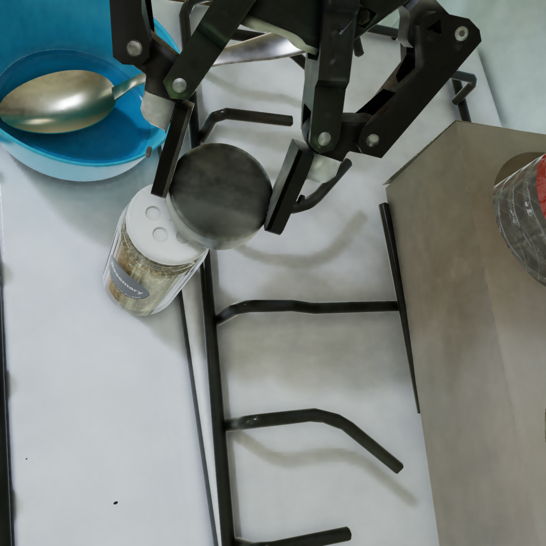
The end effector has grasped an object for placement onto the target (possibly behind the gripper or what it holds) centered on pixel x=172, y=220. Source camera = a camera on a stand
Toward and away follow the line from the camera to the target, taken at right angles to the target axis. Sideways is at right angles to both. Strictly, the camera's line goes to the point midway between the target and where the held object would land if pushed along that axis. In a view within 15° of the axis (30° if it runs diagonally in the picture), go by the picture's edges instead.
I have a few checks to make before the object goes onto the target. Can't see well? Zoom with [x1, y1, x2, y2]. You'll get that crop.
[90, 90, 360, 360]
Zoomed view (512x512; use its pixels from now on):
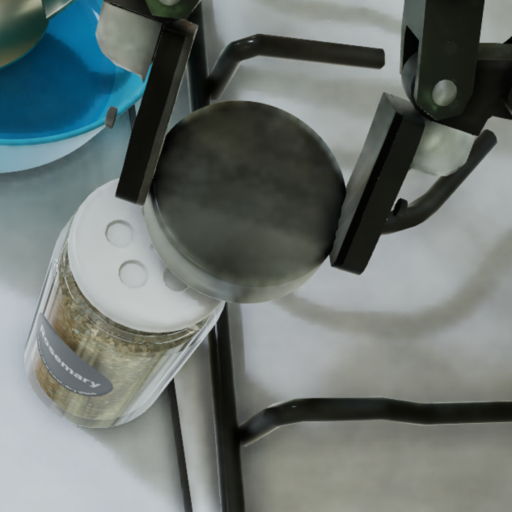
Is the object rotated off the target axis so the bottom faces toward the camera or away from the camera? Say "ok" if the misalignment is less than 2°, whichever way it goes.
Away
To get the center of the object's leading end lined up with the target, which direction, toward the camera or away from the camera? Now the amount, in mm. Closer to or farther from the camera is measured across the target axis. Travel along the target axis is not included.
16.3 mm toward
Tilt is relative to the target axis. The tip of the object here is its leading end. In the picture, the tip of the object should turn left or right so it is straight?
left
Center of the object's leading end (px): (240, 213)
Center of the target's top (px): (155, 247)
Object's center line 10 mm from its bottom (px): (248, 196)
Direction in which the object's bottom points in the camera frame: [-0.28, 0.26, 0.92]
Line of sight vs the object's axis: 25°
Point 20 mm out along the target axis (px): (175, 211)
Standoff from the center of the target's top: 5.6 mm
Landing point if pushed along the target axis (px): (233, 223)
